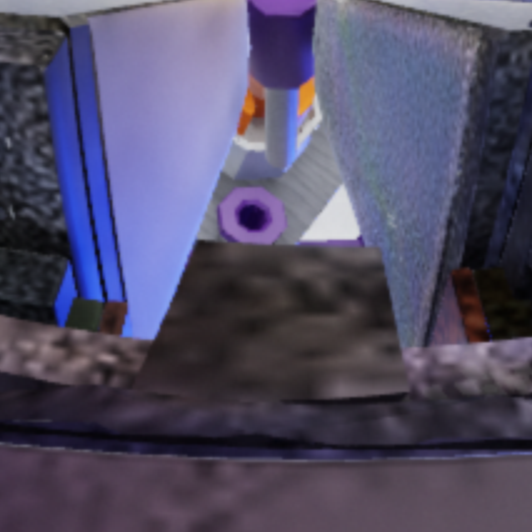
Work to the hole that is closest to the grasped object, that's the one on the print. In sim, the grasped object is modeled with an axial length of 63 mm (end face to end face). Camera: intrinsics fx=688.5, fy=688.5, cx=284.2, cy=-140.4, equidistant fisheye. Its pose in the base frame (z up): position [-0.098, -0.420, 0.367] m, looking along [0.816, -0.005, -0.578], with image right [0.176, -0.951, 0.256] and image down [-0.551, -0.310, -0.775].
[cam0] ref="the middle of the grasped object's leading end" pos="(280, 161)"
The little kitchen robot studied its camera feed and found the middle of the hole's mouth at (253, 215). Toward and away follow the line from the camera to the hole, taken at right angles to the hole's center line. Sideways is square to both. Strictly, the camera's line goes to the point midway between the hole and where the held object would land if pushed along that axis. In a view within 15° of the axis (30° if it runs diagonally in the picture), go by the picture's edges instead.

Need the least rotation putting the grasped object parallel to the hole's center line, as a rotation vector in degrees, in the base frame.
[14, 3, 0]
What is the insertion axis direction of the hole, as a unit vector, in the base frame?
[0.00, 0.00, -1.00]
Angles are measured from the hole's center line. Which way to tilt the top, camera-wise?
Away from the camera.
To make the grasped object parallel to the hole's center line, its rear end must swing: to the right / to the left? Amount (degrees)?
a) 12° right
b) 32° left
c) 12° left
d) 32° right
a
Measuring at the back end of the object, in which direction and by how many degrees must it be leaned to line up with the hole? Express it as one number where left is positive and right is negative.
-12°
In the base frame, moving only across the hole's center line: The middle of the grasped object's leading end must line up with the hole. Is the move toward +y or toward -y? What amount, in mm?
-y, 0.6 mm
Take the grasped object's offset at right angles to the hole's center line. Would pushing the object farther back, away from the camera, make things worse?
Yes
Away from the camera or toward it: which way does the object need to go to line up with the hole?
toward
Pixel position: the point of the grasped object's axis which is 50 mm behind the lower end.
(282, 33)
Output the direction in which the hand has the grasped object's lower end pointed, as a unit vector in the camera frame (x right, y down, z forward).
[-0.01, 0.80, 0.61]
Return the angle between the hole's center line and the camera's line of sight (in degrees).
26°
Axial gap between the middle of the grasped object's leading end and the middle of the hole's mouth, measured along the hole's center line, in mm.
30.0 mm
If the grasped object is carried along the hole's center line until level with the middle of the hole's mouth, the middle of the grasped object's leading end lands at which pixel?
(252, 210)
